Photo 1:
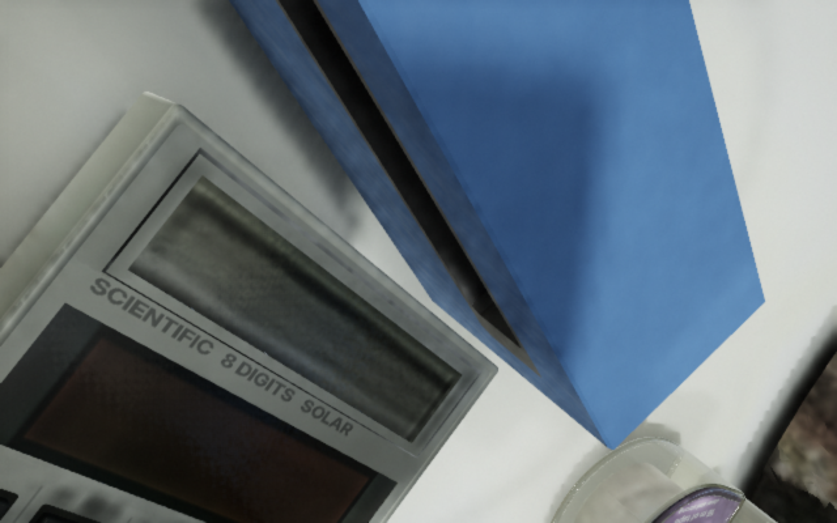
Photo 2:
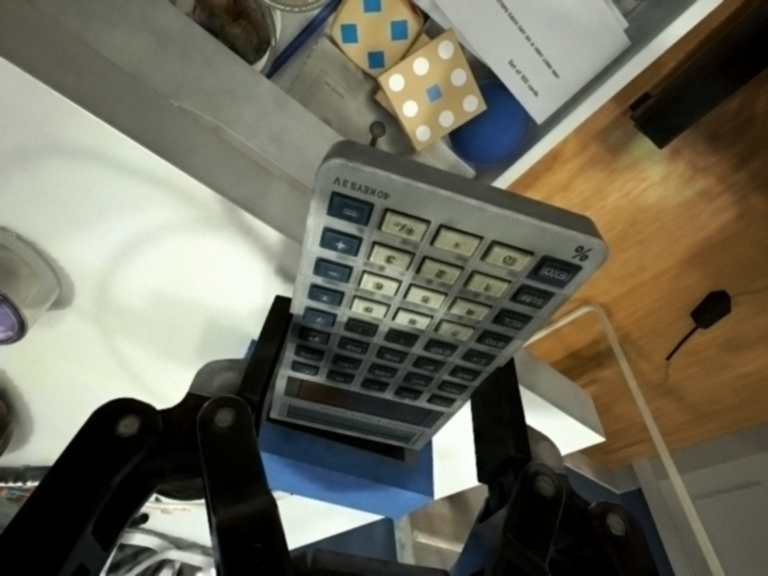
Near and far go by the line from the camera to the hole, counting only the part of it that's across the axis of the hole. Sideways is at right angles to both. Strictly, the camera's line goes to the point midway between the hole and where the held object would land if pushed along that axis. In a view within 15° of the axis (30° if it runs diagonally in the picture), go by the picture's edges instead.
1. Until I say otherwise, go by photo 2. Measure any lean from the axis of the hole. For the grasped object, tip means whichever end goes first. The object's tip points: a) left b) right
b
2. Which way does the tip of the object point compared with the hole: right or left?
Right
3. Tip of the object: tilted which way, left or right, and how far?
7.0° to the right
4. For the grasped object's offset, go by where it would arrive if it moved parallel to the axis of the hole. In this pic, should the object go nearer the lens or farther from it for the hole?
Farther
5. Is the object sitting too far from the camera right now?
No
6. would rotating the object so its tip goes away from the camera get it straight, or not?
no
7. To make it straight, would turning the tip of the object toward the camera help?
Yes
